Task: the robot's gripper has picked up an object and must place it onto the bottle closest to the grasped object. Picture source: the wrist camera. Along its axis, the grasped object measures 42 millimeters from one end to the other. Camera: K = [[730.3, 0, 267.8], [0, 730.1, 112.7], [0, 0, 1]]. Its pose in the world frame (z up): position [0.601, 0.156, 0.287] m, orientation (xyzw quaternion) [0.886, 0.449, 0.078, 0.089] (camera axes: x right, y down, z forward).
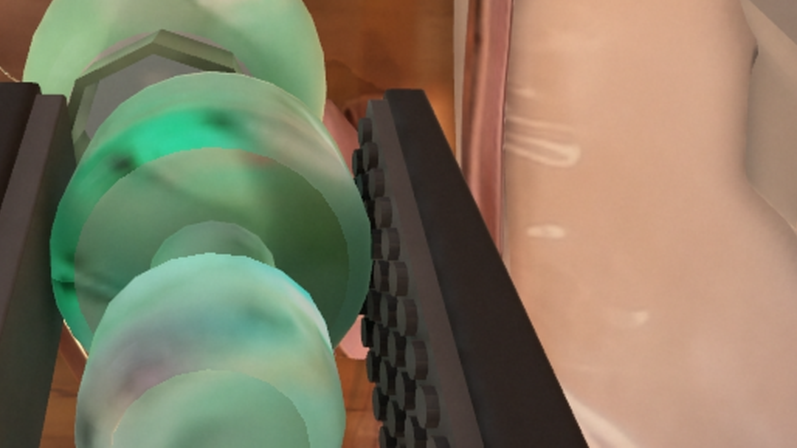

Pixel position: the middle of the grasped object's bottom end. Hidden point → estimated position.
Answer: x=214, y=202

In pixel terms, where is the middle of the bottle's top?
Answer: x=161, y=149

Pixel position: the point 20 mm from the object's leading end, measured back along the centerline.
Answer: x=213, y=286

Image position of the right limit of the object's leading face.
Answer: x=345, y=220

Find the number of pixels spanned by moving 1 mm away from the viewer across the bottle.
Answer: 7.4

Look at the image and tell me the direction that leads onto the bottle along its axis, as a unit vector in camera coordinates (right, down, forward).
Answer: [-0.06, -0.23, 0.97]

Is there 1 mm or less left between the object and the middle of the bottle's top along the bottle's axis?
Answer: no

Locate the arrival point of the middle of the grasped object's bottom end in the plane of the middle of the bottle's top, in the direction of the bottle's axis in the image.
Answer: x=214, y=186

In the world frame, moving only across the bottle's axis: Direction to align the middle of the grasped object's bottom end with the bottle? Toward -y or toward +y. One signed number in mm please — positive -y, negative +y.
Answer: 2.5

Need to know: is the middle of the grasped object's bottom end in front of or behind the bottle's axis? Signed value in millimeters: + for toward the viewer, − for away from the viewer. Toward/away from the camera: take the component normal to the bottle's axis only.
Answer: -3.9

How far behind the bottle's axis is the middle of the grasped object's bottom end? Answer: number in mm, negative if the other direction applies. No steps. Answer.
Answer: 3.9

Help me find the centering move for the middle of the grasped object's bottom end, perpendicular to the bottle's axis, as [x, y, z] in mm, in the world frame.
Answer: [-8.1, -2.5, 0.0]

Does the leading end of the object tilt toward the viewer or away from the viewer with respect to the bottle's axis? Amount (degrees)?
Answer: toward, 3.9 degrees

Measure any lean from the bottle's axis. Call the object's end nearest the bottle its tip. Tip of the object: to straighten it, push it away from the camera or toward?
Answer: Away

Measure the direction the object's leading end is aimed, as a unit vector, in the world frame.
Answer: [-0.06, 0.03, -1.00]

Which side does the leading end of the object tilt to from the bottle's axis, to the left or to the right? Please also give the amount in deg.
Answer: left, 1.2 degrees

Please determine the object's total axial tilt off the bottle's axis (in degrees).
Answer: 4.1 degrees
